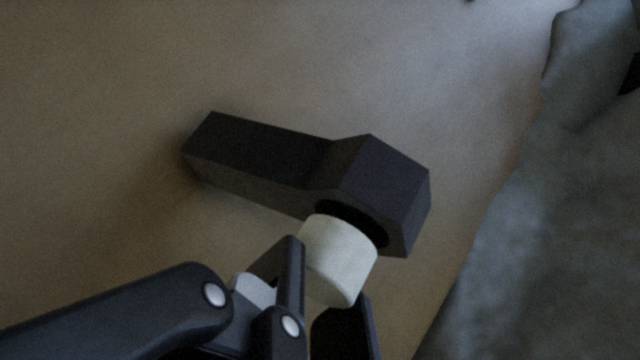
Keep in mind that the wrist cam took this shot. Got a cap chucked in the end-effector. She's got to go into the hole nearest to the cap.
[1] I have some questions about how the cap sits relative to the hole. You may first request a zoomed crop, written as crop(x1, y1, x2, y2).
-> crop(270, 140, 440, 310)
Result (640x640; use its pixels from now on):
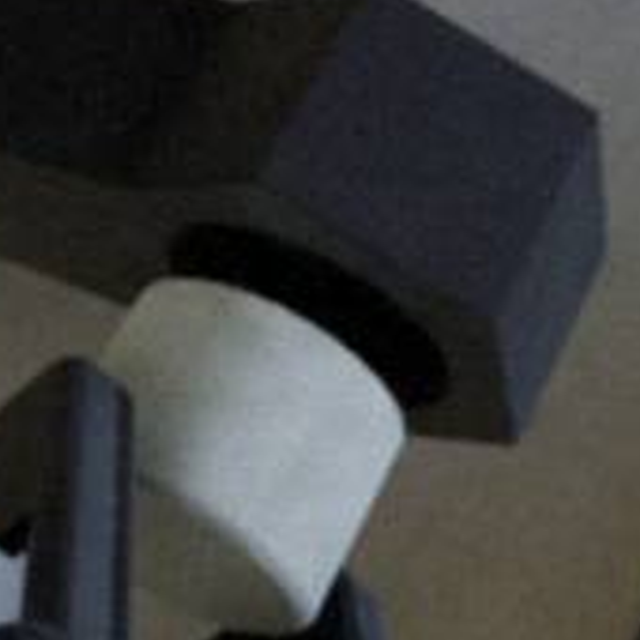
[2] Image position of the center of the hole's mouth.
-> (304, 319)
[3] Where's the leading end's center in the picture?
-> (266, 373)
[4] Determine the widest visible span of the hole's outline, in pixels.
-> 316 px
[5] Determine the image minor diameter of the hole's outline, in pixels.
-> 119 px
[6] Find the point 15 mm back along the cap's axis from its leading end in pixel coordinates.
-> (185, 518)
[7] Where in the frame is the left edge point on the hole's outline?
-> (167, 243)
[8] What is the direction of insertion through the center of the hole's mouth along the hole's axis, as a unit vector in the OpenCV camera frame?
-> [0.48, -0.77, 0.42]
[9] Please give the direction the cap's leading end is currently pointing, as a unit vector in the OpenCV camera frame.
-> [0.47, -0.73, 0.49]
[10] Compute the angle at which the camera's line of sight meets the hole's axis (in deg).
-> 68°
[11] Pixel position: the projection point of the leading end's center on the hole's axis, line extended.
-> (258, 405)
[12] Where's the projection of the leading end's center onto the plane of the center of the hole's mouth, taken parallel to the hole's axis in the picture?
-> (315, 284)
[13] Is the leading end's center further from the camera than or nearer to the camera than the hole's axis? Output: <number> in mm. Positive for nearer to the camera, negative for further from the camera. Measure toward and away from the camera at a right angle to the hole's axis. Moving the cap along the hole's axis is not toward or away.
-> 8.7
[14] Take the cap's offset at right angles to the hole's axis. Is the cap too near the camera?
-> Yes
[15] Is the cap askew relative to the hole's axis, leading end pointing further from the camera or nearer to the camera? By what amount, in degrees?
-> further, 4°
